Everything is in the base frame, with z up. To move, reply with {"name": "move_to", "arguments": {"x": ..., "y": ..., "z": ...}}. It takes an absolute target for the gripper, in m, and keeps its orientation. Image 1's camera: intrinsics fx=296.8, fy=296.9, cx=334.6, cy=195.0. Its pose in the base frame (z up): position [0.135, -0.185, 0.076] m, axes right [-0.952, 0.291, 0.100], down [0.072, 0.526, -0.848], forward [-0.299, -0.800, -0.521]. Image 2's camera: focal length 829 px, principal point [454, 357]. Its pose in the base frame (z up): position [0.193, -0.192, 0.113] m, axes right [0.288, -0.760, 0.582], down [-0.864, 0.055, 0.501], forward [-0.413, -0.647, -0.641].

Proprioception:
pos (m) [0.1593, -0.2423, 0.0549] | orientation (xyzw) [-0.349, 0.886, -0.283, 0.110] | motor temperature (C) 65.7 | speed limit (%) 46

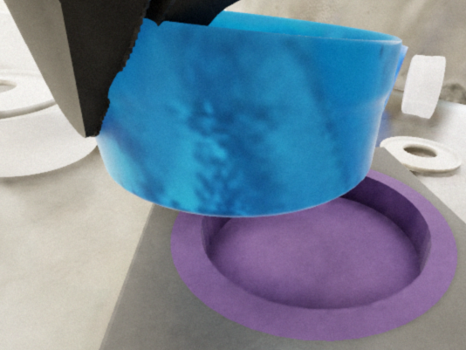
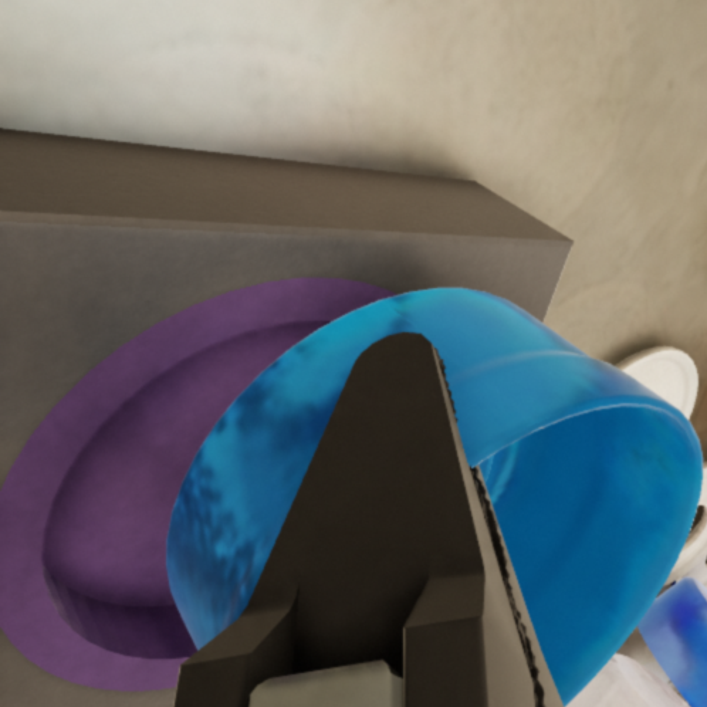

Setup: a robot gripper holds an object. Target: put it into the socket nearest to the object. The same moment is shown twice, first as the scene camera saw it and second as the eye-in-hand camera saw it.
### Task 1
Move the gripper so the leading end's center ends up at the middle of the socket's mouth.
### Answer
{"name": "move_to", "arguments": {"x": 0.1422, "y": -0.2382, "z": 0.0374}}
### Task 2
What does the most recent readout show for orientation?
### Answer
[-0.349, 0.886, -0.283, 0.110]
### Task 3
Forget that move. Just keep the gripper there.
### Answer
{"name": "move_to", "arguments": {"x": 0.1593, "y": -0.2423, "z": 0.0549}}
